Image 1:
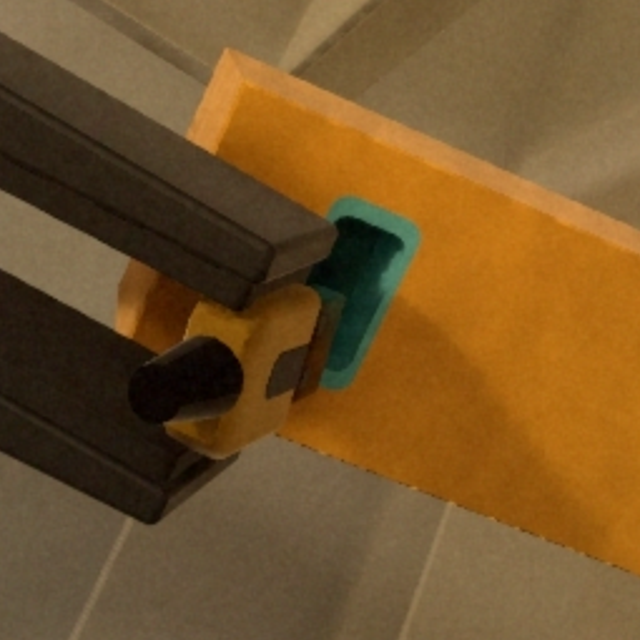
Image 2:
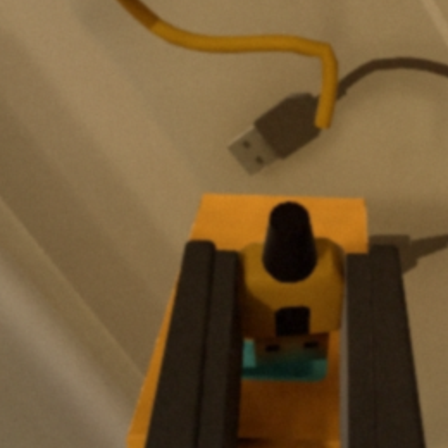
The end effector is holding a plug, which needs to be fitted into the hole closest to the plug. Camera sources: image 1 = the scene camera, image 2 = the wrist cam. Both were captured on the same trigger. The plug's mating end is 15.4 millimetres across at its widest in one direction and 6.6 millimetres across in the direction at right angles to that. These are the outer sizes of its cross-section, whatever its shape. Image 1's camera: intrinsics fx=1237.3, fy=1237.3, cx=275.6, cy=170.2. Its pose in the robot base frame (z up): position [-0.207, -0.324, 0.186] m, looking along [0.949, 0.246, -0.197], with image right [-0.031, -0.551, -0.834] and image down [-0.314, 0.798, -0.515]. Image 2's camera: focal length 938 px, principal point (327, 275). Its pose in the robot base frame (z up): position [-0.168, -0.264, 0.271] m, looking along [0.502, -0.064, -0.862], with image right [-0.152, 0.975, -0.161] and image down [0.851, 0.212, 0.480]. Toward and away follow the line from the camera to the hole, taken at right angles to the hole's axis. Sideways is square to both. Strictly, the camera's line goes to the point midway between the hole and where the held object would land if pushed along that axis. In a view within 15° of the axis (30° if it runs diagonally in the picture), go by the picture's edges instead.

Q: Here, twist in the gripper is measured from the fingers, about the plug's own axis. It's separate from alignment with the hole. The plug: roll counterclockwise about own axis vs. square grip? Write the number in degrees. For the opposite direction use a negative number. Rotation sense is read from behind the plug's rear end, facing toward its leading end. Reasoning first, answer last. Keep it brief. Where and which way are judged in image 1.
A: Across its leading end, its midline runs from (299, 386) to (329, 288)
Square in the fingers, that would run from (293, 384) to (335, 291)
So it's rolled about 7° counterclockwise
Final answer: +7

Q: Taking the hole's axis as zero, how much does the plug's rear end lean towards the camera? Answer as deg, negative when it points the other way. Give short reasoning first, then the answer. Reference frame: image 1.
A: Leading end at (314, 338)
30 mm back along its center line: (200, 377)
If it were straight, that would be at (357, 451)
The difference has a component of 111.2 px towards the camera
At about 10.2 px/mm, that's 111.2 / 10.2 = 10.9 mm
Its rear end leans asin(10.9 / 30) = 21° that way, so its leading end points away from the camera
Final answer: +21

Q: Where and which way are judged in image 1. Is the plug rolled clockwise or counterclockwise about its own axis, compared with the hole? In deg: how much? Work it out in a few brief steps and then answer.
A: Across its leading end, its midline runs from (299, 386) to (329, 288)
Matched to the hole, that would run from (292, 383) to (336, 291)
So it's rolled about 8° counterclockwise
Final answer: Counterclockwise, 8°

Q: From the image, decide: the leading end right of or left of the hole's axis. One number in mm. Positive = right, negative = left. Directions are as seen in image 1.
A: -4.9

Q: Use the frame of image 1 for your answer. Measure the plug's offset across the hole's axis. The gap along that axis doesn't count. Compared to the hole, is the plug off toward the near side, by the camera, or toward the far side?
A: Toward the far side, 2.3 mm.

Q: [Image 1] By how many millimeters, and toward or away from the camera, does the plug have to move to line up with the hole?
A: 2.3 mm toward the camera.
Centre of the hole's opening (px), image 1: (342, 294)
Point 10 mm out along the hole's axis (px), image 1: (356, 323)
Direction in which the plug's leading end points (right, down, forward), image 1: [0.38, 0.00, 0.93]
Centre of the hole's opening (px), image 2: (260, 359)
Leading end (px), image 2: (290, 350)
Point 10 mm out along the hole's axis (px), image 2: (259, 308)
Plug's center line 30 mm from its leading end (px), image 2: (289, 255)
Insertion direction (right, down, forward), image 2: [-0.03, 0.87, 0.49]
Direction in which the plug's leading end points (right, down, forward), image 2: [-0.03, 0.50, 0.86]
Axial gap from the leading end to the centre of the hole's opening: 3.1 mm
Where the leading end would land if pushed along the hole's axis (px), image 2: (290, 366)
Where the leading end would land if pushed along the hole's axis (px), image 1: (310, 328)

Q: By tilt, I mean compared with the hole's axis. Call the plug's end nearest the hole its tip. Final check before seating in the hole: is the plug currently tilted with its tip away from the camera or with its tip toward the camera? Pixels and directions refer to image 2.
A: It is tilted with its tip 30° away from the camera.

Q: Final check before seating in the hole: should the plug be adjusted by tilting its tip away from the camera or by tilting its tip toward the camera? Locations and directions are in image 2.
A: It should be adjusted by tilting its tip 30° toward the camera.

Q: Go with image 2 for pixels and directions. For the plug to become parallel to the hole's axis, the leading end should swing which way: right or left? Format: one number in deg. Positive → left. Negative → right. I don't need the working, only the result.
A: +1

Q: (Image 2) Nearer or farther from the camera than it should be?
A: nearer

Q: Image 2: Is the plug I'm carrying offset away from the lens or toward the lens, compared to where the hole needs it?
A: It's offset toward the lens.

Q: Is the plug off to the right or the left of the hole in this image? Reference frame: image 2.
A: The right
